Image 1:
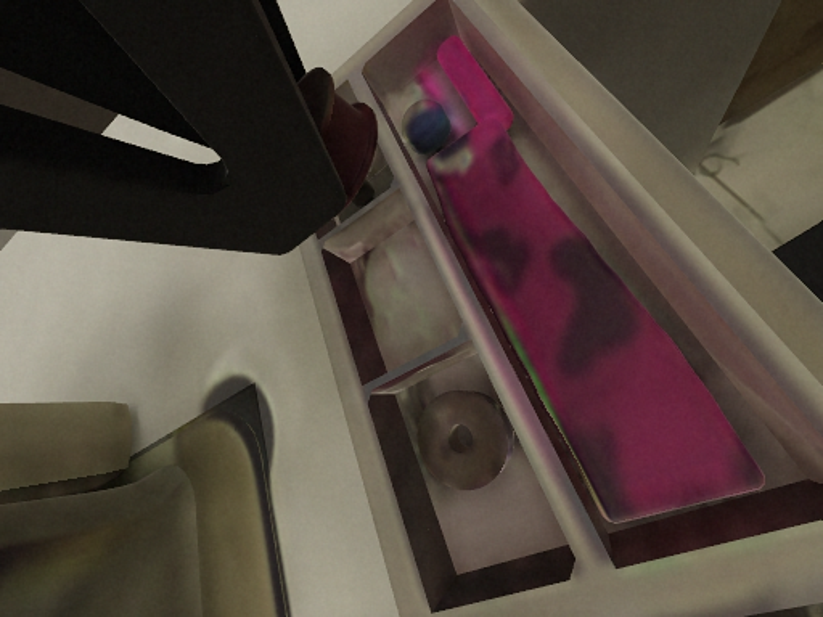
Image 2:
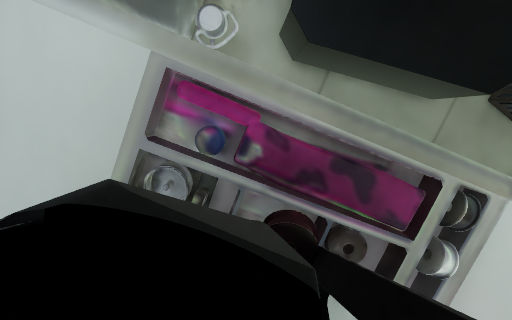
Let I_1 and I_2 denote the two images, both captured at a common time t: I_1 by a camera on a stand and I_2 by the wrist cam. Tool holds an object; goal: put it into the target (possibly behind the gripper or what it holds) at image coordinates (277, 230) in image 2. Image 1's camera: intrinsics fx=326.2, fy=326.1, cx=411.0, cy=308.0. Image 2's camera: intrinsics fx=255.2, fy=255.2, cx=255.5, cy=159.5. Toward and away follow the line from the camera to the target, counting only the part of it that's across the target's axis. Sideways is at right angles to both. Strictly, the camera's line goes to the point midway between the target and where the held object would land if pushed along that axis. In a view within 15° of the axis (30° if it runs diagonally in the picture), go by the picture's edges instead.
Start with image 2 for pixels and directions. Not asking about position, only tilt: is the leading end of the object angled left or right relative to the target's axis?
Right
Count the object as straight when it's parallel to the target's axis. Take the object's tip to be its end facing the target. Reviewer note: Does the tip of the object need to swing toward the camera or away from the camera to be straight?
The tip needs to swing 7° away from the camera.
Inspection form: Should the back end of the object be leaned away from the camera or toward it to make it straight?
The back end should be leaned 7° toward the camera.
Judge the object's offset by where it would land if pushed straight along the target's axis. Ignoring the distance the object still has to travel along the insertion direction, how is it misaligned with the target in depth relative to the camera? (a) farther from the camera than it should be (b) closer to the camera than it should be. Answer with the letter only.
b
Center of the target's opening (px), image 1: [381, 281]
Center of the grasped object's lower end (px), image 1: [337, 165]
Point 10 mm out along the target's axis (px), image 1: [359, 268]
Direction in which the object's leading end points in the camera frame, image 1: [0.68, 0.21, 0.71]
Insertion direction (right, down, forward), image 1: [0.44, 0.23, 0.87]
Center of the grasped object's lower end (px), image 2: [288, 234]
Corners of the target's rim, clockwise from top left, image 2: [246, 188], [330, 219], [306, 270], [224, 242]
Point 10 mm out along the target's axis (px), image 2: [280, 240]
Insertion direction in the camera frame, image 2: [-0.04, -0.17, 0.98]
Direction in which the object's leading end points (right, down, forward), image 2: [0.17, -0.35, 0.92]
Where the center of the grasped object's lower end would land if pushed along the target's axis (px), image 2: [277, 204]
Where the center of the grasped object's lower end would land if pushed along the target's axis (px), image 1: [415, 240]
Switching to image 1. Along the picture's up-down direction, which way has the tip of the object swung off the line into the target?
Upward
